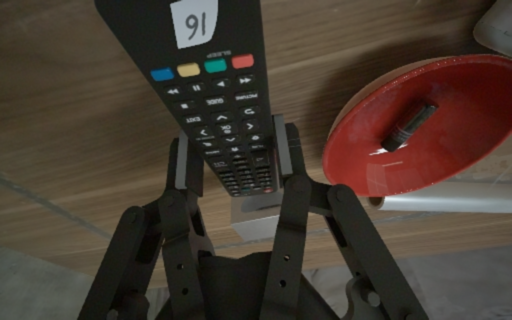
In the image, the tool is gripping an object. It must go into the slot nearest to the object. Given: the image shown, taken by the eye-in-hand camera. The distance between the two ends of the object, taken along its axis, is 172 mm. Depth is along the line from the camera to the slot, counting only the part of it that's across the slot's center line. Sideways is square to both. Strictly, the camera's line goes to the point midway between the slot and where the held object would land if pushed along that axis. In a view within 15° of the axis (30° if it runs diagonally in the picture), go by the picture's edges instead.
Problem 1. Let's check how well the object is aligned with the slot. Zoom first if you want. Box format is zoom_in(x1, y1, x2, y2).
zoom_in(110, 0, 350, 240)
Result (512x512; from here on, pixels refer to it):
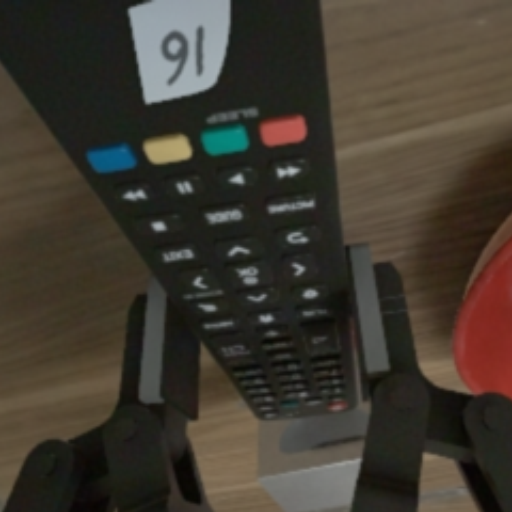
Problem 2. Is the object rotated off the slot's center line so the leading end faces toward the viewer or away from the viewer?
away
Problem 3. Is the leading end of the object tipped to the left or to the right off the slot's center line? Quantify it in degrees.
left, 4.2°
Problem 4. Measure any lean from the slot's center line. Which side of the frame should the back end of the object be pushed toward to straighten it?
Left
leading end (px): [307, 404]
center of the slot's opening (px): [325, 428]
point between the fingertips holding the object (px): [266, 288]
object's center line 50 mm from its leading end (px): [288, 349]
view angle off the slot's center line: 34.4°
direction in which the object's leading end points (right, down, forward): [0.13, 0.50, 0.86]
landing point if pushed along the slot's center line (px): [321, 429]
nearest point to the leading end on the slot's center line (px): [311, 403]
